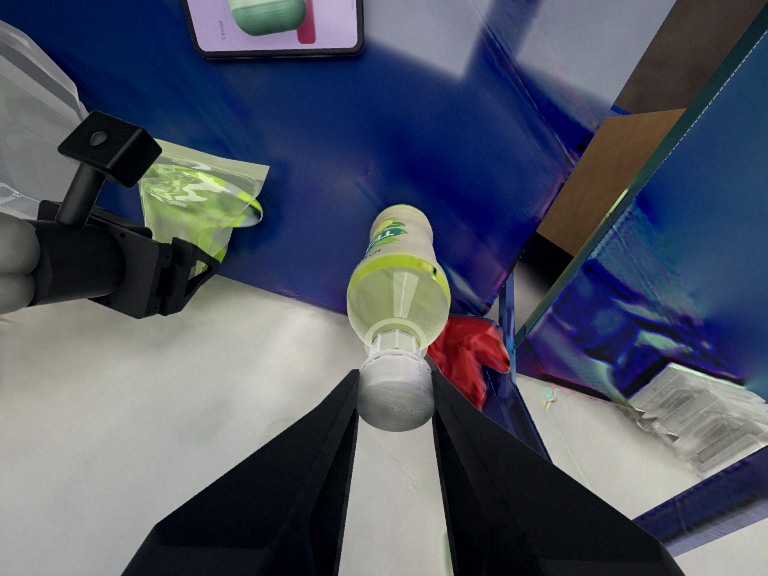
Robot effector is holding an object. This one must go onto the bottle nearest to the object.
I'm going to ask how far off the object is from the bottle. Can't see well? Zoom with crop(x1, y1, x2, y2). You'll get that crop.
crop(350, 320, 470, 440)
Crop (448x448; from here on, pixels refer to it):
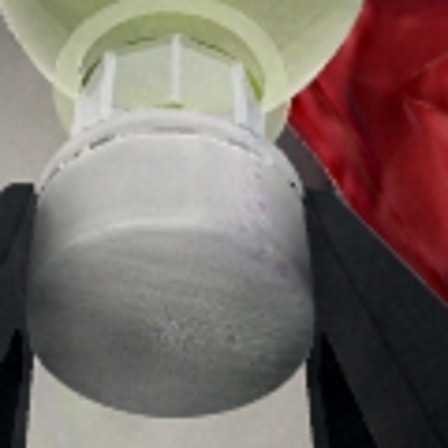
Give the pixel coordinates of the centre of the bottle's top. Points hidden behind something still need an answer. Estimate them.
(168, 171)
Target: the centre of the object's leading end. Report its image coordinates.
(169, 211)
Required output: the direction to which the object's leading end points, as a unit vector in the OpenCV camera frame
[0.05, -0.48, 0.88]
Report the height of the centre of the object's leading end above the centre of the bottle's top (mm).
8 mm
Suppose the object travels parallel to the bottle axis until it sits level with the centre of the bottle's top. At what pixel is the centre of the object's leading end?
(171, 160)
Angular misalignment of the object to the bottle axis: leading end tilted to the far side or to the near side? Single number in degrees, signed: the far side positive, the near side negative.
-0.3
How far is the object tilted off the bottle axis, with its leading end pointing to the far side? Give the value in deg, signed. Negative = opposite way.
-0.3
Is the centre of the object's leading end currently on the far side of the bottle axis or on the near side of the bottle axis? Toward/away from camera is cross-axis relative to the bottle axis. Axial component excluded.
Near side
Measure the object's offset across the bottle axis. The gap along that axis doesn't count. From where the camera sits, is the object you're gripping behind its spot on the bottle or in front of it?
In front
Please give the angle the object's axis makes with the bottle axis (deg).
0.6°
